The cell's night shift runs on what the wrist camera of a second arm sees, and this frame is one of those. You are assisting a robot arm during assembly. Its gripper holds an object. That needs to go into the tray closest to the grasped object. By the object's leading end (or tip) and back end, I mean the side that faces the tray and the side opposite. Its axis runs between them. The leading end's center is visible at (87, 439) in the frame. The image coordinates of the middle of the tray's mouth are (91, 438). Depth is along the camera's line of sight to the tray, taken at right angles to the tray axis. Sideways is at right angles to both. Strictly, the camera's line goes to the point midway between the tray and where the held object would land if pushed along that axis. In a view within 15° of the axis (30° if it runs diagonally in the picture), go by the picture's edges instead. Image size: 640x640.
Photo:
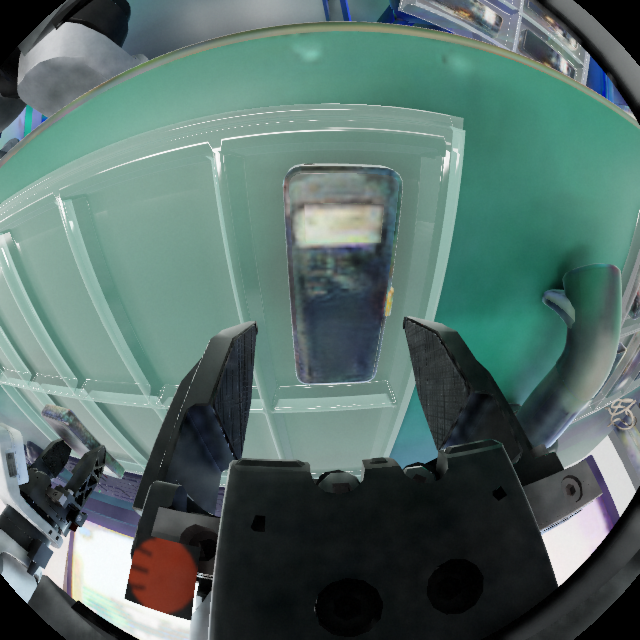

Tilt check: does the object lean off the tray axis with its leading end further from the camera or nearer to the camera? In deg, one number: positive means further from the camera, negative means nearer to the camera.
0.2

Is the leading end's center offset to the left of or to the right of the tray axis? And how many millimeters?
4.4 mm left

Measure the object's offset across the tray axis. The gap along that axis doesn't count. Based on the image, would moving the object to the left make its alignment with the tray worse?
Yes

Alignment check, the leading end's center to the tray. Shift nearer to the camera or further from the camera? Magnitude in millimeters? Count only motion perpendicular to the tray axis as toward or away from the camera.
Hard to tell from this view: somewhere between 2.0 mm nearer and 15.0 mm further. A closer look or another angle would help.
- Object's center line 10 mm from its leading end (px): (83, 447)
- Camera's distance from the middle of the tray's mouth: 35.2 cm
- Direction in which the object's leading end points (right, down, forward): [-0.02, -0.58, 0.81]
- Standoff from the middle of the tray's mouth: 7.0 mm
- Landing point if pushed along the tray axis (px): (89, 434)
